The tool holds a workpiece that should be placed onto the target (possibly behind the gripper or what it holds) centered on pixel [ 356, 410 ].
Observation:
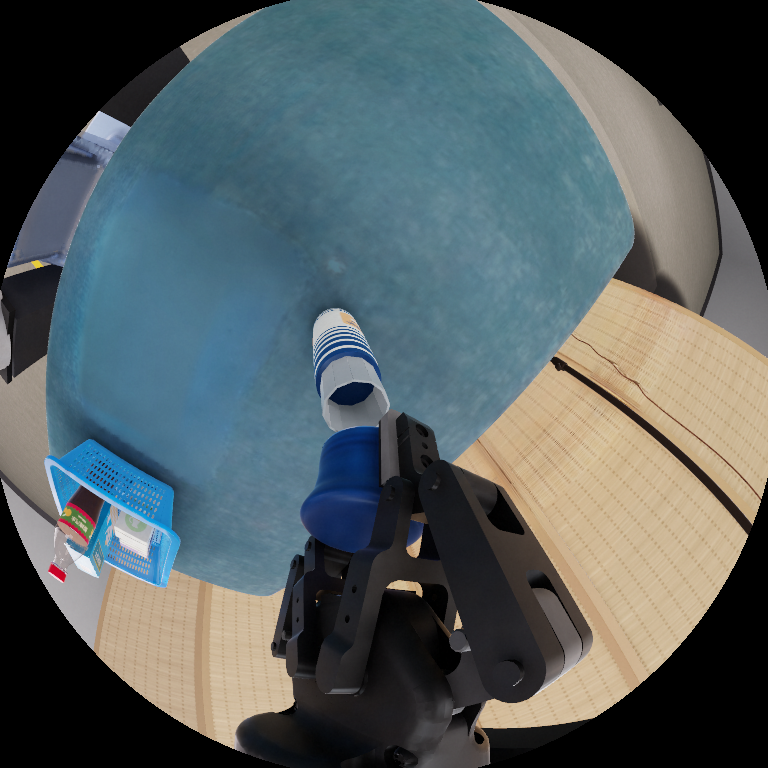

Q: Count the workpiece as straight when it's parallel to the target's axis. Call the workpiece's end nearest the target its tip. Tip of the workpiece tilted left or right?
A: Right
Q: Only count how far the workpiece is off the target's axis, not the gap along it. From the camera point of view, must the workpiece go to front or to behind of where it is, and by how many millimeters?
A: To front, 3.9 mm
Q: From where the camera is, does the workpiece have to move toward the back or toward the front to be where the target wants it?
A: front
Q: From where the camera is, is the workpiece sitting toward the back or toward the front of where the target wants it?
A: back
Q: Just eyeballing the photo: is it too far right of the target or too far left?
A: It's too far left.
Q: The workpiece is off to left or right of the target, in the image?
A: Left
